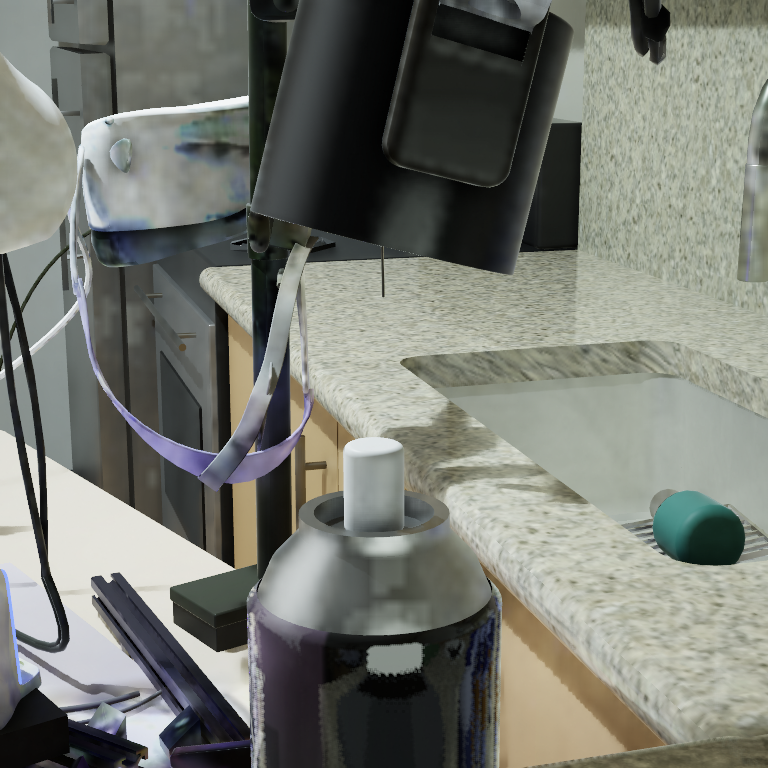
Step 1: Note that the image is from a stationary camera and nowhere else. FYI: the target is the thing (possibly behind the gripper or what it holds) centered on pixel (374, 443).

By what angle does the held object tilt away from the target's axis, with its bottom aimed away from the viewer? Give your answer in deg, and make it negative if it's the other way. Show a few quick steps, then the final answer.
If it were straight, the held object would be seen about 81° from end-on
It's seen about 89° from end-on
Its tail end leans 89 - 81 = 8° away from the viewer, so its bottom points toward the viewer
Answer: -8
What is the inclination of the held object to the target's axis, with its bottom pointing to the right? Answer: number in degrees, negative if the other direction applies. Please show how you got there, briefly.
Bottom at [381, 243]
10 mm back along its center line: [394, 191]
If it were straight, that would be at [381, 190]
The difference has a component of 12.8 px to the right
At about 5.3 px/mm, that's 12.8 / 5.3 = 2.4 mm
Its tail end leans asin(2.4 / 10) = 14° that way, so its bottom points to the left
Answer: -14
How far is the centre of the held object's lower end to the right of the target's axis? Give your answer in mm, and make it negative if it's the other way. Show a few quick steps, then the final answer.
Bottom at [381, 243], target at [374, 443]
Gap along the axis ≈ 39.4 mm
Pushed straight on, it lands at [381, 442]
Its miss has a component of 7.4 px to the right
Scale that way ≈ 5.09 px/mm
Offset = 7.4 / 5.09 = 1.5 mm
Answer: 1.5
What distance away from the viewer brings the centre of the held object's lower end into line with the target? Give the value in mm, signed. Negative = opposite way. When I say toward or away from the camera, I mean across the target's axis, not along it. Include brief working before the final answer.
Bottom at [381, 243], target at [374, 443]
Gap along the axis ≈ 39.4 mm
Pushed straight on, it lands at [381, 442]
Its miss has a component of 1.2 px away from the viewer
Scale that way ≈ 1.44 px/mm
Offset = 1.2 / 1.44 = 0.8 mm
Answer: -0.8
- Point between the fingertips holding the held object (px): [407, 186]
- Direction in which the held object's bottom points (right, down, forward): [-0.24, 0.96, 0.12]
